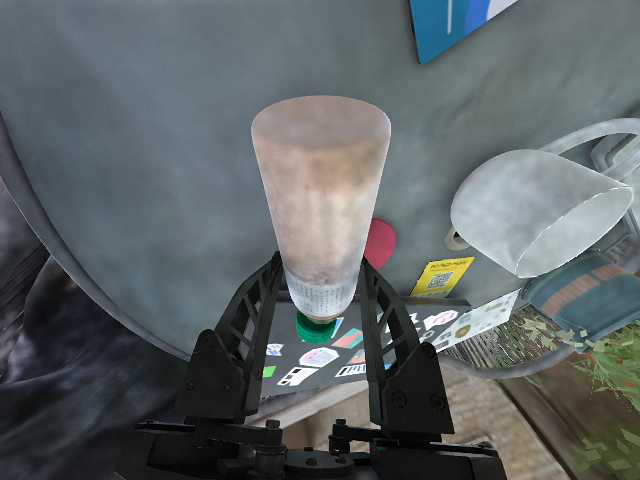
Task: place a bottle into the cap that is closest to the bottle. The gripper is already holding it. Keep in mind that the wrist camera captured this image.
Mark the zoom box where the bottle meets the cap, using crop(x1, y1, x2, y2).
crop(220, 180, 410, 370)
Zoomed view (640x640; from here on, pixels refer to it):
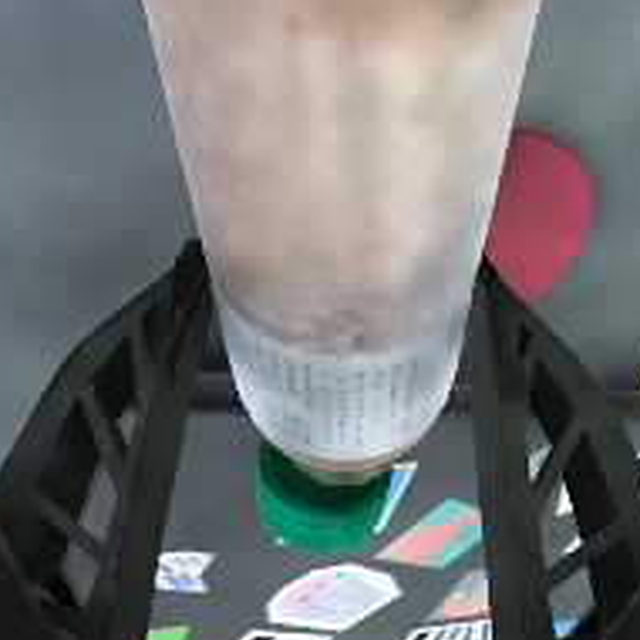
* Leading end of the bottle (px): (343, 423)
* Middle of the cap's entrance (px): (325, 458)
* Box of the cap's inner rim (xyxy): [268, 415, 382, 507]
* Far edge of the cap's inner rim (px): (332, 416)
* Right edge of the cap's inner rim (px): (383, 467)
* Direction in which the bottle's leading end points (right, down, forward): [0.01, 0.65, 0.76]
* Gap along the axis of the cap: 20 mm
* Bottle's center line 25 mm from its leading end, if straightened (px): (353, 356)
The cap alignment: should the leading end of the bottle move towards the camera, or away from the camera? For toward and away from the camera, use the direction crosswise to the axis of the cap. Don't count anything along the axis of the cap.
Away
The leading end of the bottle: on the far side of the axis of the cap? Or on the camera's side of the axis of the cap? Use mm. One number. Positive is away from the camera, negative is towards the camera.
-4
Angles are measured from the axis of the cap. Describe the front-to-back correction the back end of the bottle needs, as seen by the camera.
Leaning away from the camera
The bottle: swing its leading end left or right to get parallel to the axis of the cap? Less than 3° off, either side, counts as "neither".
Left
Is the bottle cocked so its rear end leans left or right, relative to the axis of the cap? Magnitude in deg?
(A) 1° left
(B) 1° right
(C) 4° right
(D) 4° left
D
